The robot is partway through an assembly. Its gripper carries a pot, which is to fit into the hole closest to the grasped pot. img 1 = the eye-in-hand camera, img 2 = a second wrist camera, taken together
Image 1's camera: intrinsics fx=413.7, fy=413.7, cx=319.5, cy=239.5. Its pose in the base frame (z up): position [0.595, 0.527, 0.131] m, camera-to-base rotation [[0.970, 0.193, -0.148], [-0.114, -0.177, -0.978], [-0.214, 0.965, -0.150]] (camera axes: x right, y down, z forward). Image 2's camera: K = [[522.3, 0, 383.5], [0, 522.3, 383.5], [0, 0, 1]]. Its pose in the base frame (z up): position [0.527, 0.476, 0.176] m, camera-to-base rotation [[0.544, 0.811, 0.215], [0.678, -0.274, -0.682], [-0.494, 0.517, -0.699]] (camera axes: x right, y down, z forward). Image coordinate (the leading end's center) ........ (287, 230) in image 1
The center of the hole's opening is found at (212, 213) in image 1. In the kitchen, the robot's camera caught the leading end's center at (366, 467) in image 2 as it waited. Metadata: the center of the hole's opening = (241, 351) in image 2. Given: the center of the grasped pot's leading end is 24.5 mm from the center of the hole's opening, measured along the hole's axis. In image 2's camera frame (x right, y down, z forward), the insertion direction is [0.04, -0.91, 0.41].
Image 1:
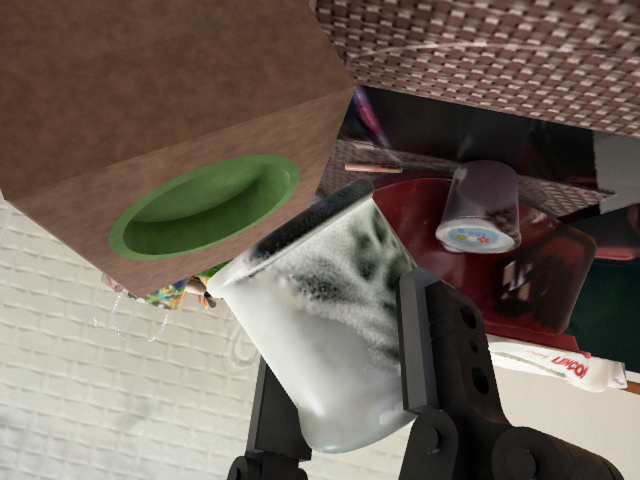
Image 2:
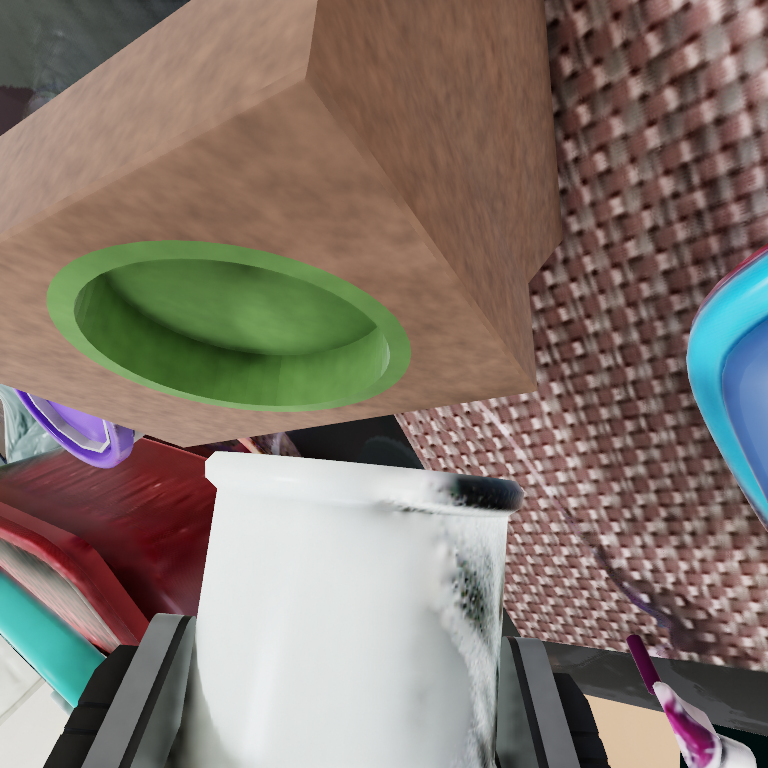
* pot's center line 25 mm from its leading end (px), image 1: (328, 292)
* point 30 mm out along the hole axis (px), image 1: (244, 282)
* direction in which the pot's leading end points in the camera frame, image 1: [-0.56, -0.83, 0.00]
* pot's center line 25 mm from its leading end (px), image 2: (353, 591)
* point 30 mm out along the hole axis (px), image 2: (218, 483)
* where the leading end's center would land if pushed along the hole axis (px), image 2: (372, 364)
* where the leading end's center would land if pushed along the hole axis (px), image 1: (256, 169)

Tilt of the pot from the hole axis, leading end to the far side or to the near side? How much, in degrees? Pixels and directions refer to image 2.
near side, 13.9°

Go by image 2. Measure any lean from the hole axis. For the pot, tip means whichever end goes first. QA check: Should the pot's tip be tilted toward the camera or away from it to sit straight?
The tip should be tilted 13.9° away from the camera.

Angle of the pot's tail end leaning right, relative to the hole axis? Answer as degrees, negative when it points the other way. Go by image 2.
-0.9

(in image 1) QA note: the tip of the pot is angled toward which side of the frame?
Left
